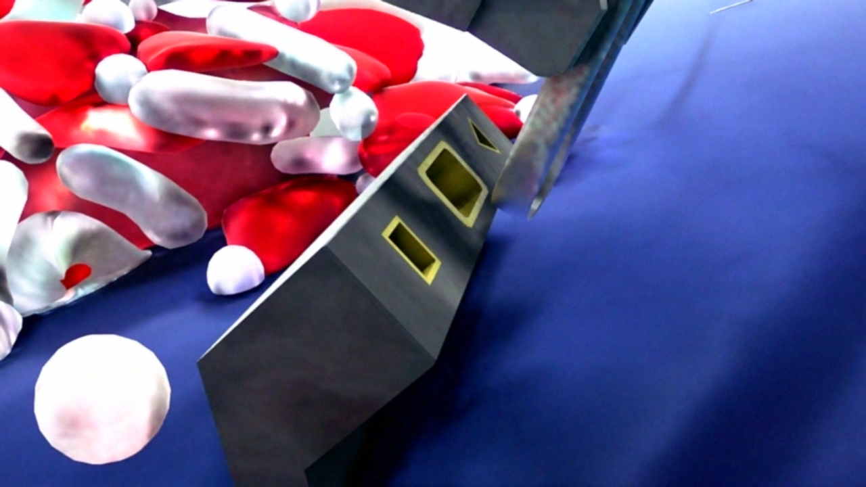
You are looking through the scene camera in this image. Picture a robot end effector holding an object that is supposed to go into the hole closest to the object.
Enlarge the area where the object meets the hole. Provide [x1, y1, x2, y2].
[350, 0, 760, 410]
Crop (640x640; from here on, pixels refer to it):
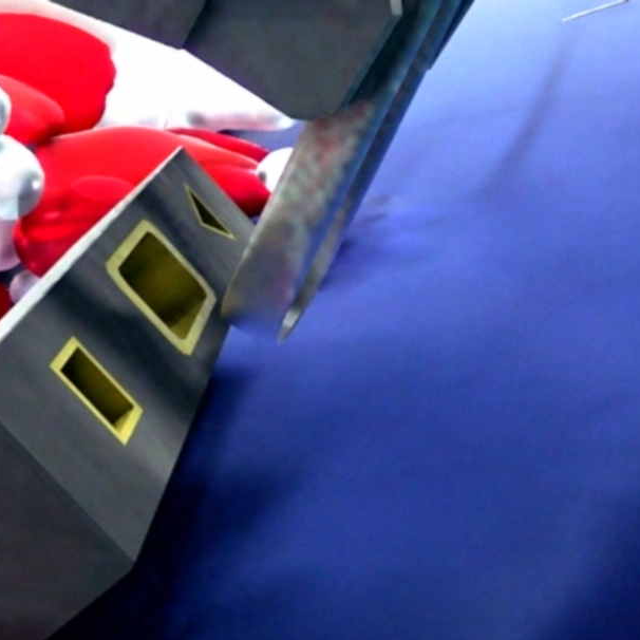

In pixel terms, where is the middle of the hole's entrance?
(165, 282)

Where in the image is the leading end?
(253, 332)

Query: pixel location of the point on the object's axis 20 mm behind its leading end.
(318, 198)

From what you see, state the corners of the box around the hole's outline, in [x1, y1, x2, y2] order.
[115, 228, 208, 344]

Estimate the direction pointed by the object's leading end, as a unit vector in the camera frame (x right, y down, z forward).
[-0.37, 0.83, 0.43]

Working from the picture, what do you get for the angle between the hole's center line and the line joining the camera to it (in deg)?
74.3

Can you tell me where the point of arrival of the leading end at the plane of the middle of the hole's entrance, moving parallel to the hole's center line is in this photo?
(224, 356)

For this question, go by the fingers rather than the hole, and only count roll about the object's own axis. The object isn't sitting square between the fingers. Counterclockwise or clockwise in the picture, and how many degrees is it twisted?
Counterclockwise, 1.6°

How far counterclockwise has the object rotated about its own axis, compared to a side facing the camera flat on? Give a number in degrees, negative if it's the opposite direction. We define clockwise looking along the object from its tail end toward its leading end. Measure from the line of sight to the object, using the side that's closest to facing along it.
-8.5

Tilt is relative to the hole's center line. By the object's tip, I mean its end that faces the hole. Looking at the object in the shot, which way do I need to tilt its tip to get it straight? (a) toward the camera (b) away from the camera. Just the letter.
a

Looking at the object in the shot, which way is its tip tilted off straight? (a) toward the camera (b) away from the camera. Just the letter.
b

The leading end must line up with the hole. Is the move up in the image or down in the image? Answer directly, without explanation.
Up

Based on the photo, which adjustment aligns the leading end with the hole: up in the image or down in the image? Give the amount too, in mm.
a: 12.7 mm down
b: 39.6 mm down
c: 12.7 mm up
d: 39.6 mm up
c

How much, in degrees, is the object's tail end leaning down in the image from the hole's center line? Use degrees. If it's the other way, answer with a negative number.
-22.4

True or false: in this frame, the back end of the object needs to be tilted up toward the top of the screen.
False

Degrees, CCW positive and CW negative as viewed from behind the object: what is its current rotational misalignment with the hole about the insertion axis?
-9.4°

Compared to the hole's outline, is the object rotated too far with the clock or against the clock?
with
